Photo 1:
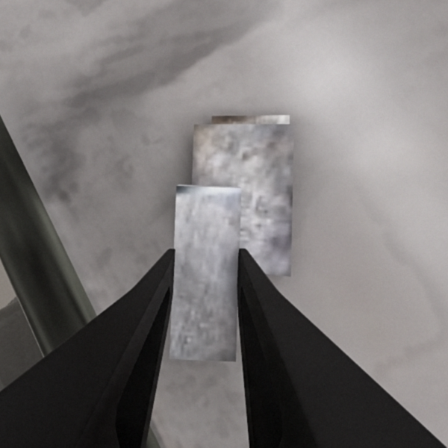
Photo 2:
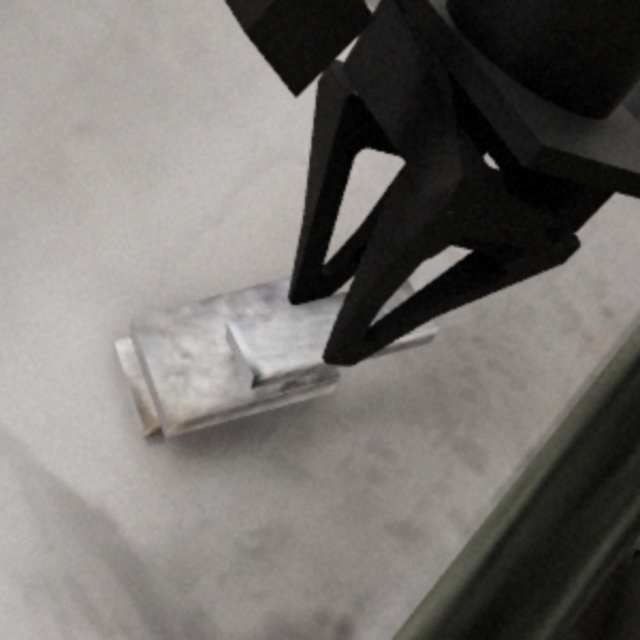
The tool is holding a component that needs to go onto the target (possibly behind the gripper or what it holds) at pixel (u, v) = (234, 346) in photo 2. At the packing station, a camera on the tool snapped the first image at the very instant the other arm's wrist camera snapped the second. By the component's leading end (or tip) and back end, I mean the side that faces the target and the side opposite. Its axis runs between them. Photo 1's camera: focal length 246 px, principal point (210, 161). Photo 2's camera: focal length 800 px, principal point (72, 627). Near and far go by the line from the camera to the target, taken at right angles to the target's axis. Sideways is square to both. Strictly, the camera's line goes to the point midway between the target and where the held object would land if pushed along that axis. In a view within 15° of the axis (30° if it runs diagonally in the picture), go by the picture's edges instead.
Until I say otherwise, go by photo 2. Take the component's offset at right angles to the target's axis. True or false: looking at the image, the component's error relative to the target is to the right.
True
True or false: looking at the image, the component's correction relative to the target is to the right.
False
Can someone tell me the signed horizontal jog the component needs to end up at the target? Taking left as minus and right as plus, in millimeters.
-33.3 mm
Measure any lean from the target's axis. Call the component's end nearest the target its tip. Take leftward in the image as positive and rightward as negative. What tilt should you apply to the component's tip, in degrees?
6°
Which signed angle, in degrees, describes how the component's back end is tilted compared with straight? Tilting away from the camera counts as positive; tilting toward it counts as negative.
+8°
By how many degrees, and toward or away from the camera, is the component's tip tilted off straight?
8 degrees, toward the camera.
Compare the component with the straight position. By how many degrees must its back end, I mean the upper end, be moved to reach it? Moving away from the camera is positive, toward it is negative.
-8°
